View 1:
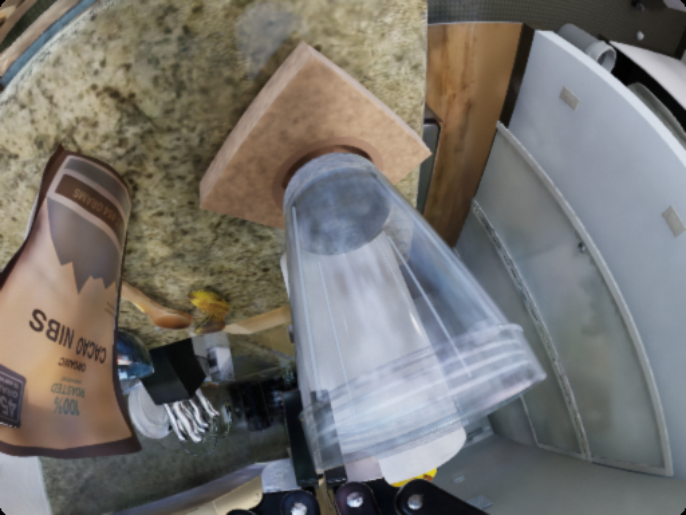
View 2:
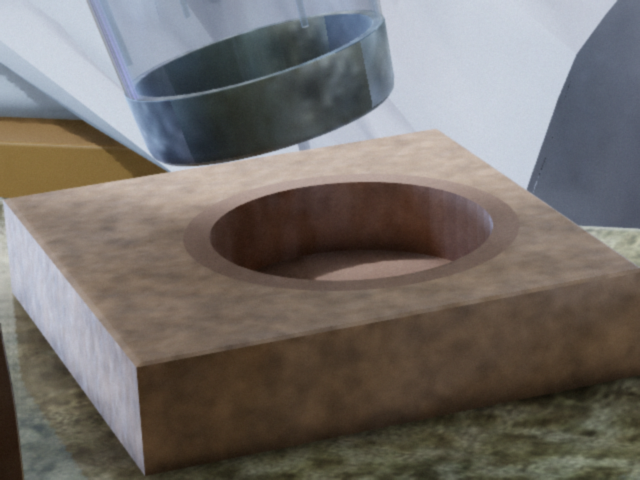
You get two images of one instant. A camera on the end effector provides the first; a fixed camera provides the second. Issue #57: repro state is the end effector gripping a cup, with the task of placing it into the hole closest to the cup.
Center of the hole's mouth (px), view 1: [329, 183]
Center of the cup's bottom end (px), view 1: [334, 196]
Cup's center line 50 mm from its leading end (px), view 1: [355, 245]
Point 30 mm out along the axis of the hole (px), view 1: [340, 211]
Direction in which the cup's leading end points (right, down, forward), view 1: [-0.27, -0.71, 0.65]
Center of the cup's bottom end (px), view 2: [274, 124]
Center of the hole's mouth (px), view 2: [350, 228]
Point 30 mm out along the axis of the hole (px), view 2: [346, 127]
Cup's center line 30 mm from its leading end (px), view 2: [244, 22]
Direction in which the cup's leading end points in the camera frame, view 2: [0.27, 0.92, 0.27]
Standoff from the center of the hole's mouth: 30.6 mm
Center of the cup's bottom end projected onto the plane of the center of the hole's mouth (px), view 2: [280, 227]
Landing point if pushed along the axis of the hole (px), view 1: [322, 167]

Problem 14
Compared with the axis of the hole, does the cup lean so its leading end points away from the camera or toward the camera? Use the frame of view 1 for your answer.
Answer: Away

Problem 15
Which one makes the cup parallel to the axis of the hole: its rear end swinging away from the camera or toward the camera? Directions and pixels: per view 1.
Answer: Away

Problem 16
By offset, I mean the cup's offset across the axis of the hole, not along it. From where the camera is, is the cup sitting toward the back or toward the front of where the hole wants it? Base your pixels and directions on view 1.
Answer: front

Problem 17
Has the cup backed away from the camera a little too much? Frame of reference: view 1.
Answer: No

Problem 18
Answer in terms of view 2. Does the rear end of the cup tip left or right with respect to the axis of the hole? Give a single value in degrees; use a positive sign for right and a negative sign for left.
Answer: -13
